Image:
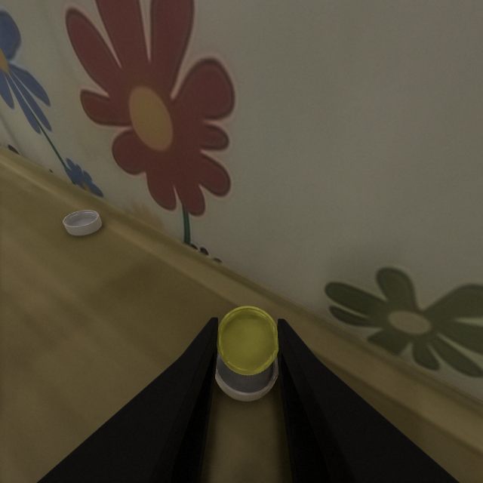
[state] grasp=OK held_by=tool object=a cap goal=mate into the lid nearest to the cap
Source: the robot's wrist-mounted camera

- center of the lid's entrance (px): [246, 355]
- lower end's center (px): [247, 341]
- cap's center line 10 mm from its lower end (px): [247, 337]
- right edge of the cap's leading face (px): [276, 349]
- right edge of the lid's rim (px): [278, 364]
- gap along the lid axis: 23.7 mm
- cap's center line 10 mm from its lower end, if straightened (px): [249, 331]
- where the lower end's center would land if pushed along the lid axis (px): [243, 361]

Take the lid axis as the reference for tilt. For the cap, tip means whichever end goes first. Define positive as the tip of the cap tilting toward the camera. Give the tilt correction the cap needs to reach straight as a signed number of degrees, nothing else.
16

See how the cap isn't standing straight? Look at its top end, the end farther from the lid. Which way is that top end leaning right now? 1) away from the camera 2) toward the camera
2

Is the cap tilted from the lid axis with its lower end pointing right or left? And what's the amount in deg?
1 deg right

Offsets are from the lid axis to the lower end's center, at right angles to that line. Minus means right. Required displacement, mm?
-1.1 mm

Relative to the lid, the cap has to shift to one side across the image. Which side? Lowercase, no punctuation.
right

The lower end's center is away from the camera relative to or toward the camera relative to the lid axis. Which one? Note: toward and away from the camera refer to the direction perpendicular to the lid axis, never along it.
toward
